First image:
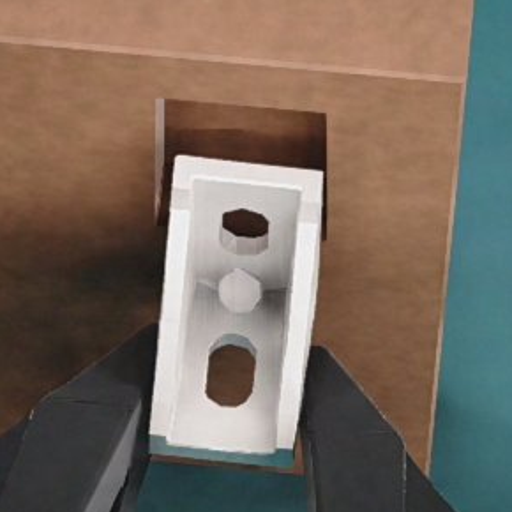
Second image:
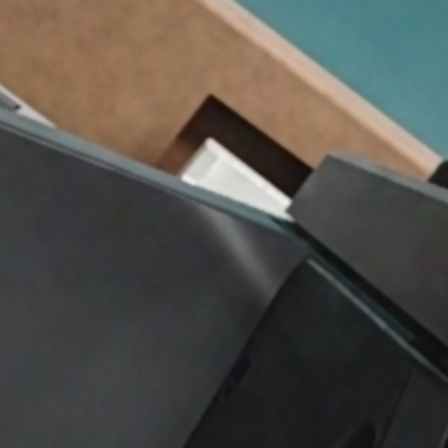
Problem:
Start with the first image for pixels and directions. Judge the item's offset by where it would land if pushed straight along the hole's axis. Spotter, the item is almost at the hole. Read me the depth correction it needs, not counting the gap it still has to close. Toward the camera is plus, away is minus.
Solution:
+2.6 mm

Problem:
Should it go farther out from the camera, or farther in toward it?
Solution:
Farther in toward the camera, 2.6 mm.

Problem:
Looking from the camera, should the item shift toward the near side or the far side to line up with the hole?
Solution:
Near side

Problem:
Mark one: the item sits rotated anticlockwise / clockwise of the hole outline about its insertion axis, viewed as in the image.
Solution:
clockwise

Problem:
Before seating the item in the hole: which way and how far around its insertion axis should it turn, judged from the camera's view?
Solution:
counterclockwise 2°

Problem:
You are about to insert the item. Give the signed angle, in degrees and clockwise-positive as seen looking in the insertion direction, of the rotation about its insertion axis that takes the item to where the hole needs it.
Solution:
-2°

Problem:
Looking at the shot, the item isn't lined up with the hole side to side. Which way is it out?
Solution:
Right

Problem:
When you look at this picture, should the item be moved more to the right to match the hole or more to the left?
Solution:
left

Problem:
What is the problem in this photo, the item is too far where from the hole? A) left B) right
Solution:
B
